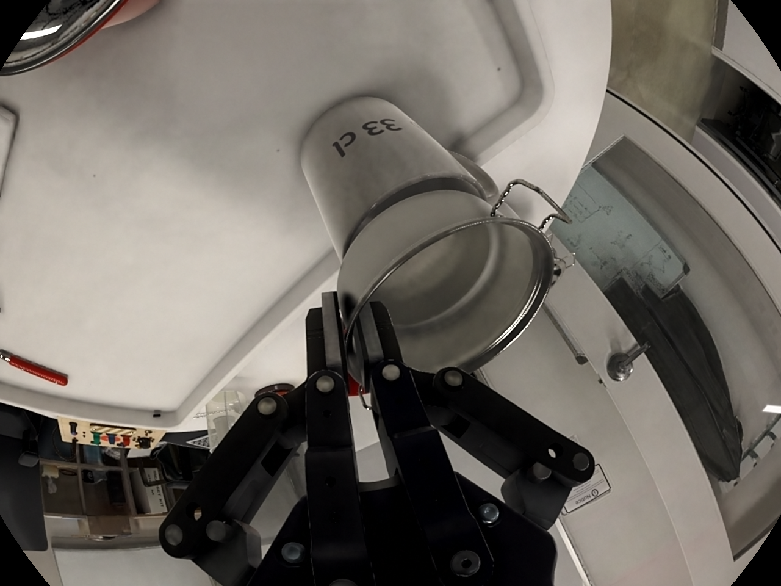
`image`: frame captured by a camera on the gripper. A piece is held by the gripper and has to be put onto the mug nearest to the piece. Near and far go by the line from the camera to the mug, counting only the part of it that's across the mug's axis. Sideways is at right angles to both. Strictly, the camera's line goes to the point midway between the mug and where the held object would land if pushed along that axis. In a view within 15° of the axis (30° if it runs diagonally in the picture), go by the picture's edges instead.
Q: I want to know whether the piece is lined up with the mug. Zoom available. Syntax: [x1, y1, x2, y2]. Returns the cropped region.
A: [310, 110, 580, 380]
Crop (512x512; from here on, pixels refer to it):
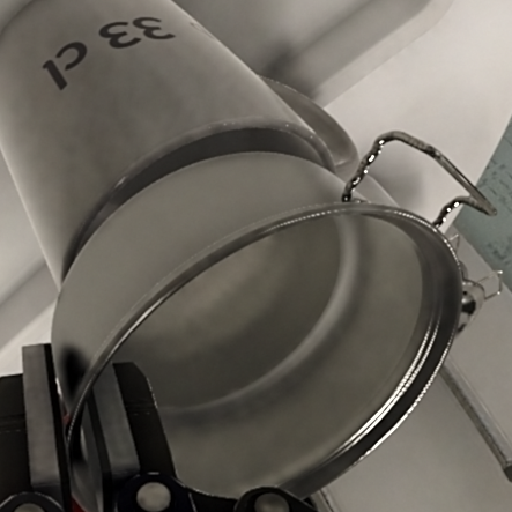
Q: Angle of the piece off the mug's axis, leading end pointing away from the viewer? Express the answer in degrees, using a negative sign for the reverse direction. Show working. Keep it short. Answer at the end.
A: If it were straight, the piece would be seen about 59° from end-on
It's seen about 47° from end-on
Its rear end leans 59 - 47 = 12° toward the viewer, so its leading end points away from the viewer
Answer: +12
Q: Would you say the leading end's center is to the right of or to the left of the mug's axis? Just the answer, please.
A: left
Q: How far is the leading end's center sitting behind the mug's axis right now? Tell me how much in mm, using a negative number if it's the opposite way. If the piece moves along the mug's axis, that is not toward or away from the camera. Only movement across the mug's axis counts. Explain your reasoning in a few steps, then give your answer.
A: Leading end at (215, 303), mug at (210, 249)
Gap along the axis ≈ 11.5 mm
Pushed straight on, it lands at (196, 272)
Its miss has a component of 11.8 px away from the viewer
Scale that way ≈ 2.18 px/mm
Offset = 11.8 / 2.18 = 5.4 mm
Answer: +5.4
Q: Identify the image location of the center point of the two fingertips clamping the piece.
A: (62, 374)
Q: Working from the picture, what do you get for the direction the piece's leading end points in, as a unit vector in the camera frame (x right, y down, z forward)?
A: [-0.35, -0.65, 0.68]
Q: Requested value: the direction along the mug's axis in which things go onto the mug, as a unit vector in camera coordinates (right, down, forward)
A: [-0.39, -0.77, 0.51]
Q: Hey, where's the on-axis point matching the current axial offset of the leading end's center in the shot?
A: (230, 280)
